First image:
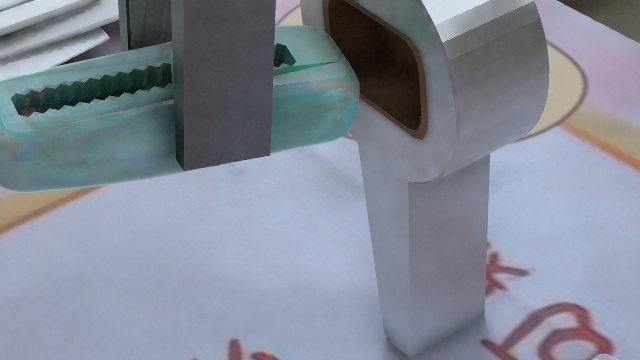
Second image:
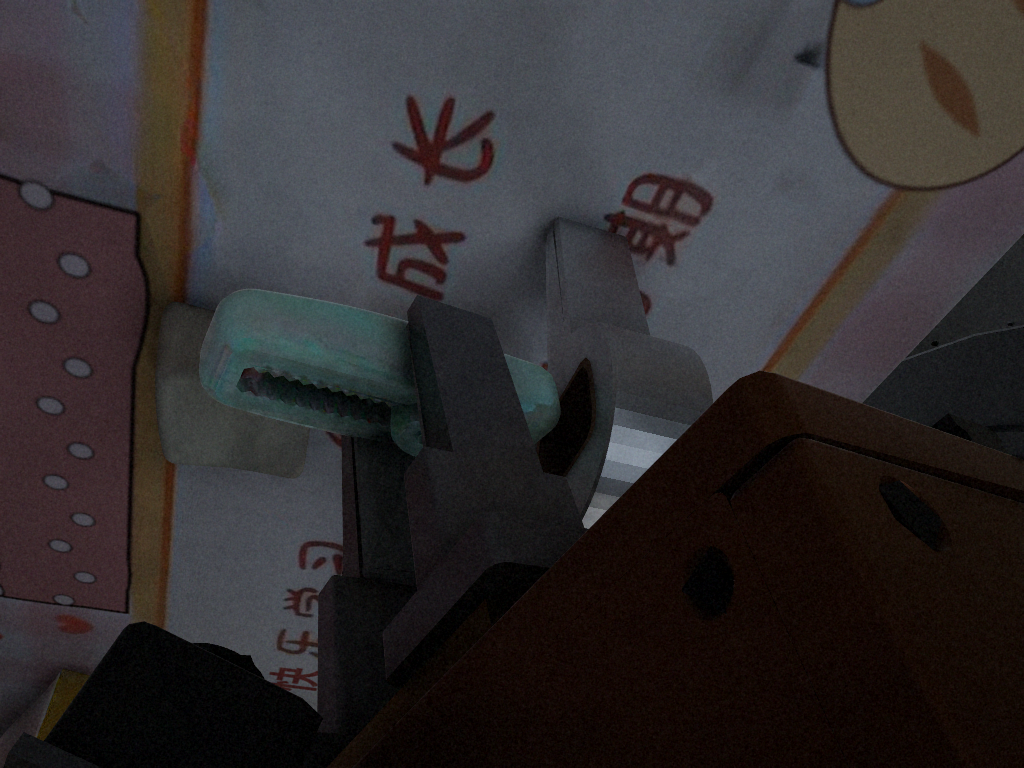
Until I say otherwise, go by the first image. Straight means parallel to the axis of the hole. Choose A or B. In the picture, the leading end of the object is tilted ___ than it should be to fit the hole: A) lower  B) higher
A
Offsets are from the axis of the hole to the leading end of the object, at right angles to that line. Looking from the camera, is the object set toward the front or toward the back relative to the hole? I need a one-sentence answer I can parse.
It is set toward the back.
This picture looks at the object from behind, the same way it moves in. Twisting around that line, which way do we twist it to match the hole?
Counterclockwise.
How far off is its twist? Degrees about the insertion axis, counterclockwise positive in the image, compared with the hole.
-7.1
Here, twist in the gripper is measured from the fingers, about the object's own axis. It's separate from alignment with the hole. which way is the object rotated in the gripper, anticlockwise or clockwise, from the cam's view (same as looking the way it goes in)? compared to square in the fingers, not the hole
clockwise
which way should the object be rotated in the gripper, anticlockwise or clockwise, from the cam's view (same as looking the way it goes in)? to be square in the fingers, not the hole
anticlockwise
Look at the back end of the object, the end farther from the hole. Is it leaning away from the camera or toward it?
Away
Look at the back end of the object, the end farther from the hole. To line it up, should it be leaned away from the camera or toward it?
Toward it
